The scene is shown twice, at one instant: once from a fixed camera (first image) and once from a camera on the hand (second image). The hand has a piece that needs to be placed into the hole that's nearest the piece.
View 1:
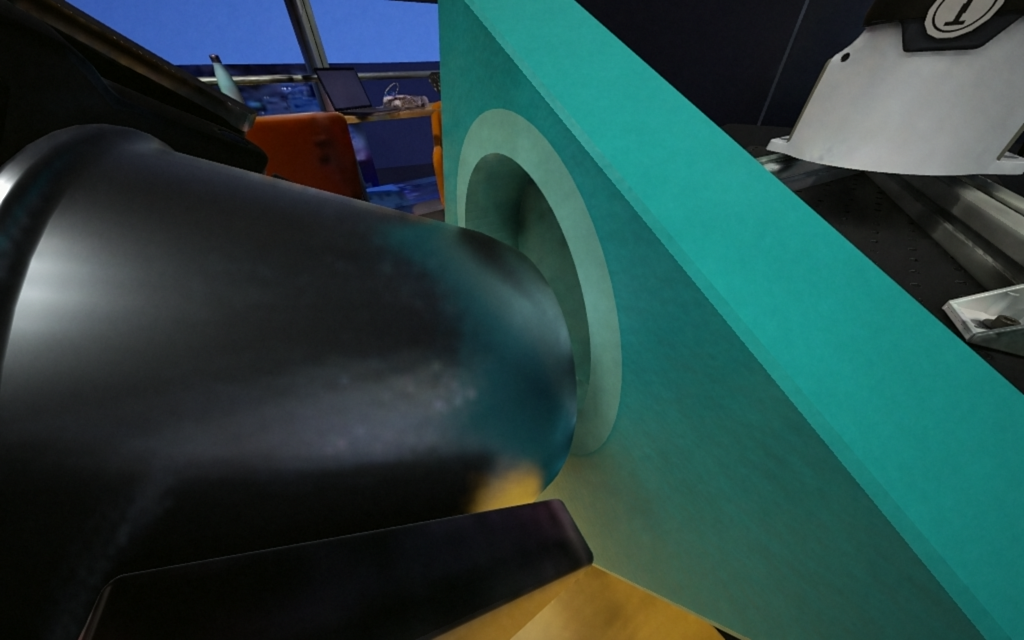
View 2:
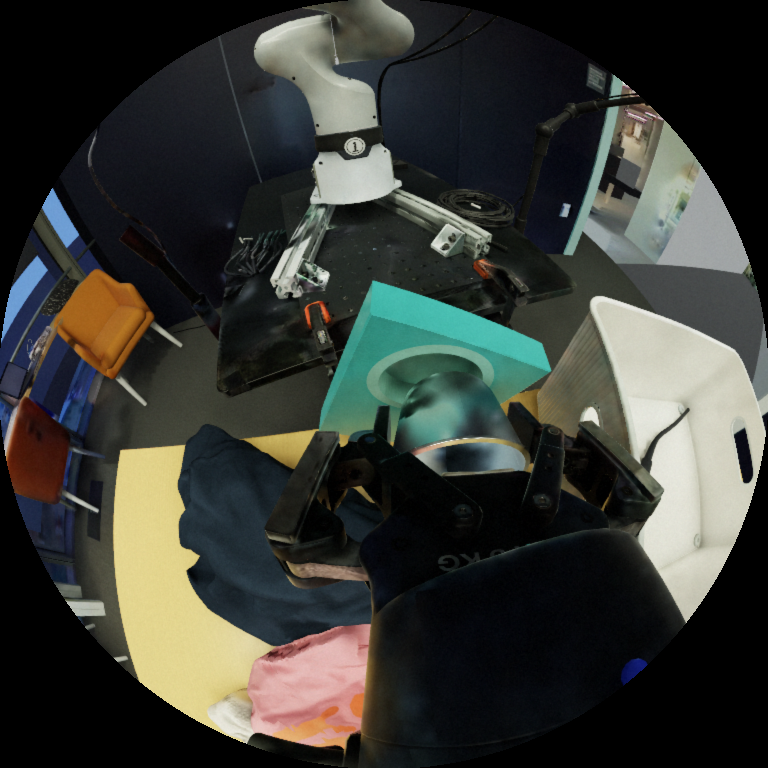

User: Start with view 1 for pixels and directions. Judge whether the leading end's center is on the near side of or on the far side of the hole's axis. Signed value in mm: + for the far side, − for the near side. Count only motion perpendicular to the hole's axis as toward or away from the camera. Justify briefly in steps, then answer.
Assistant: View 1: leading end at (503, 362), hole at (509, 297)
View 2: leading end at (447, 401), hole at (430, 384)
Let g be the gap along the axis, d the offset away from view 1's camera, and s the offset downward in view 1
s ≈ 15.2 mm
In view 1 it looks 6.0 mm out along the axis: 0.94 g + 0.34 d - 0.03 s = 6.0
In view 2 it looks 10.1 mm across the axis (right is positive): -0.81 d + 0.59 s = 10.1
Solving: g = 7.4 mm, d = -1.4 mm
Final answer: -1.4
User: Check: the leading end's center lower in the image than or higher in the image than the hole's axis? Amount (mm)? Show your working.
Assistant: Leading end at (503, 362), hole at (509, 297)
Gap along the axis ≈ 7.4 mm
Pushed straight in, it lands at (530, 353)
Its miss has a component of 59.0 px toward the bottom of the picture
Scale that way ≈ 3.88 px/mm
Offset = 59.0 / 3.88 = 15.2 mm
Final answer: Lower, 15.2 mm
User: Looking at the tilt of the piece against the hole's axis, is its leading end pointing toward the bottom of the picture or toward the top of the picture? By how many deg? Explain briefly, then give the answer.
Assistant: Leading end at (503, 362)
50 mm back along its center line: (243, 404)
If it were straight, that would be at (270, 448)
The difference has a component of 52.2 px toward the top of the picture
At about 5.5 px/mm, that's 52.2 / 5.5 = 9.5 mm
Its tail end leans asin(9.5 / 50) = 11° that way, so its leading end points toward the bottom of the picture
Final answer: Down, 11 degrees
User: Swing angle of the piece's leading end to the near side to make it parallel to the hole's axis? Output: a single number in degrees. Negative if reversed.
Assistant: 11
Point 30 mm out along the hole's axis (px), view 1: (391, 332)
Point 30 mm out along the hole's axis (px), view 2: (433, 428)
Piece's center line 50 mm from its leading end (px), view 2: (457, 469)
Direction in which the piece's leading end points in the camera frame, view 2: [0.03, -0.70, 0.71]
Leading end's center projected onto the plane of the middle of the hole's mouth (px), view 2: (446, 391)
